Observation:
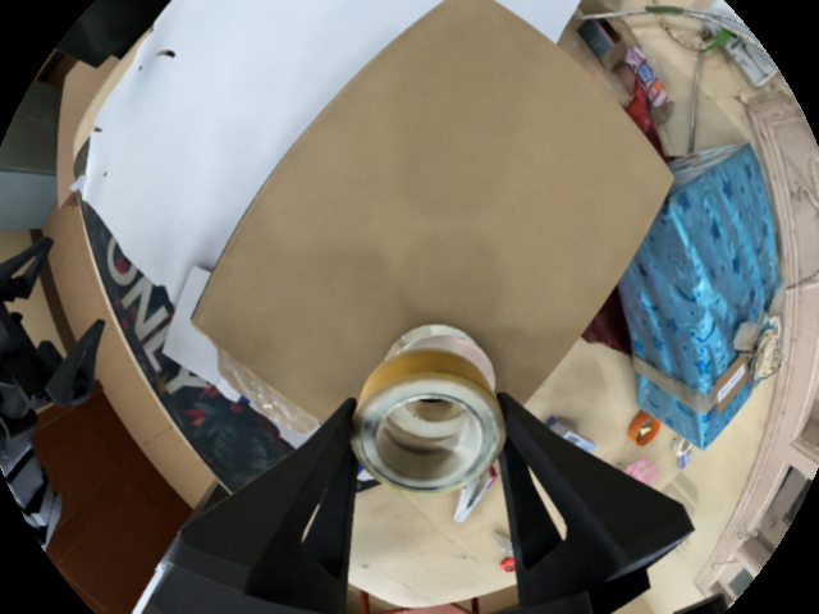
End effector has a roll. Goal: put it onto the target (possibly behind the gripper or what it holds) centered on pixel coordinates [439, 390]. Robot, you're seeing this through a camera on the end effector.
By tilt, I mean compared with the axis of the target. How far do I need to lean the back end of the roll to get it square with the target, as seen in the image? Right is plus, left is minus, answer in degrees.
3.4°
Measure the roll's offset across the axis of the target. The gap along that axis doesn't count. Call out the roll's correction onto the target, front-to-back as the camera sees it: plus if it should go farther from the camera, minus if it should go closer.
+4.7 mm
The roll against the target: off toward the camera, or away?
toward the camera
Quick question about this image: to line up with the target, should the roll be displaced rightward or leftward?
It should be displaced rightward.
